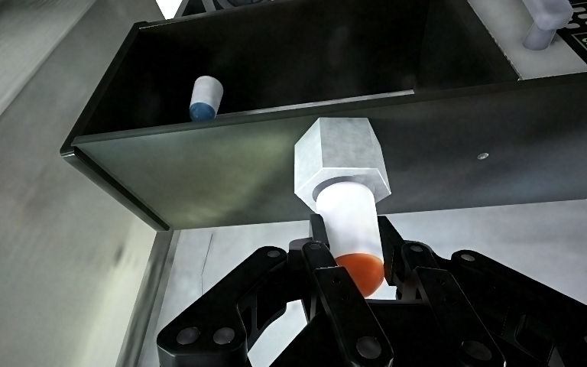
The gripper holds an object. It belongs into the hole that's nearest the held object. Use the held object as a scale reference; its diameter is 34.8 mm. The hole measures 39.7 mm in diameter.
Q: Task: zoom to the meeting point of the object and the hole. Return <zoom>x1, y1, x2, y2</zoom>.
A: <zoom>240, 130, 440, 330</zoom>
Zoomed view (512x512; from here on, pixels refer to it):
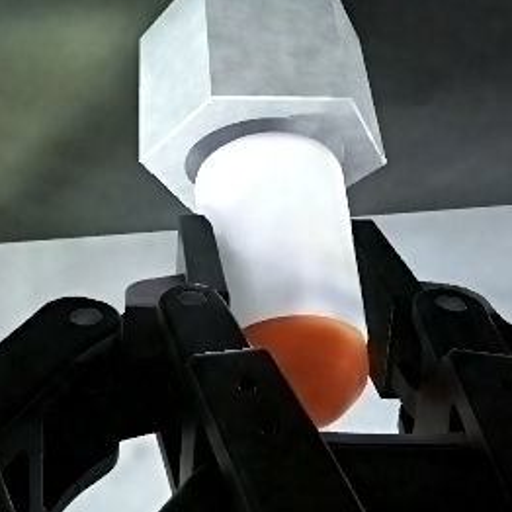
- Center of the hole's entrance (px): [263, 163]
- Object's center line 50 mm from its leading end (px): [295, 371]
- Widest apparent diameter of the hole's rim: 160 px
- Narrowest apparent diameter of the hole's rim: 83 px
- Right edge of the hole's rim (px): [344, 155]
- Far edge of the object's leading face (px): [270, 215]
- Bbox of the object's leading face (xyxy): [197, 127, 336, 215]
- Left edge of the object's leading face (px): [197, 183]
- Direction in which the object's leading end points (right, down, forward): [0.00, -0.74, 0.68]
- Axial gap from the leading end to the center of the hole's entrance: 6.3 mm
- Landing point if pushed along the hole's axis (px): [263, 152]

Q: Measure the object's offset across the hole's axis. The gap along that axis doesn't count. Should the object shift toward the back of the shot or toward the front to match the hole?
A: Toward the back

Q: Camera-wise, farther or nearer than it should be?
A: Nearer

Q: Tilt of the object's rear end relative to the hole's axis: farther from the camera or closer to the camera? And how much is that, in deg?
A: Closer, 8.0°

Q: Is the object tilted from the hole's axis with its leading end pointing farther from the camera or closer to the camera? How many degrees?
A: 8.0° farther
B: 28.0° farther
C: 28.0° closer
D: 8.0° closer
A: A

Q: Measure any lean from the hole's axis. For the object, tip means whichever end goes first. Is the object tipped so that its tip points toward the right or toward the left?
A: Its tip points toward the left.

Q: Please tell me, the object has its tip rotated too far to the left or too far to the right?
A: Too far to the left.
